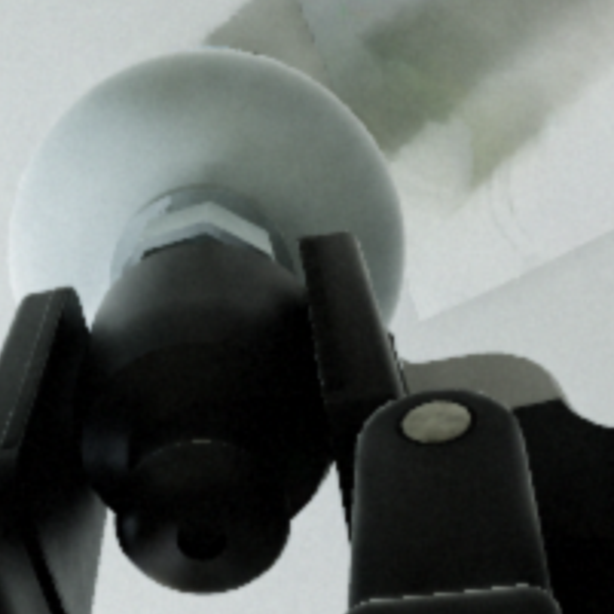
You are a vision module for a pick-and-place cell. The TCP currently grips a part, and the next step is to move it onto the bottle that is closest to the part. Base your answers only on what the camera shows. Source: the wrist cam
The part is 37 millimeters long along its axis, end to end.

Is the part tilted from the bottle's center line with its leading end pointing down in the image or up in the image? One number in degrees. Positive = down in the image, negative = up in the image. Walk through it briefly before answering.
Leading end at (208, 347)
30 mm back along its center line: (203, 496)
If it were straight, that would be at (199, 439)
The difference has a component of 59.7 px down in the image
At about 10.06 px/mm, that's 59.7 / 10.06 = 5.9 mm
Its back end leans asin(5.9 / 30) = 11° that way, so its leading end points up in the image
Answer: -11
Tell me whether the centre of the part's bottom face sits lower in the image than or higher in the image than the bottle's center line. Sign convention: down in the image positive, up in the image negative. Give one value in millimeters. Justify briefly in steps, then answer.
Leading end at (208, 347), bottle at (197, 311)
Gap along the axis ≈ 5.8 mm
Pushed straight on, it lands at (209, 334)
Its miss has a component of 22.4 px down in the image
Scale that way ≈ 7.91 px/mm
Offset = 22.4 / 7.91 = 2.8 mm
Answer: 2.8
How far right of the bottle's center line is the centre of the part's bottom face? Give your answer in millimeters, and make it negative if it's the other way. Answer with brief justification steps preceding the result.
Leading end at (208, 347), bottle at (197, 311)
Gap along the axis ≈ 5.8 mm
Pushed straight on, it lands at (209, 334)
Its miss has a component of 12.0 px right
Scale that way ≈ 8.19 px/mm
Offset = 12.0 / 8.19 = 1.5 mm
Answer: 1.5
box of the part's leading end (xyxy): [91, 238, 326, 446]
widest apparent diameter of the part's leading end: 235 px
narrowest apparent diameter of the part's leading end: 207 px
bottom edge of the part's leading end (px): (209, 446)
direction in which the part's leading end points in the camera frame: [-0.01, -0.32, 0.95]
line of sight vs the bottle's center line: 14°
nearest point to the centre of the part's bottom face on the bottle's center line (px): (195, 324)
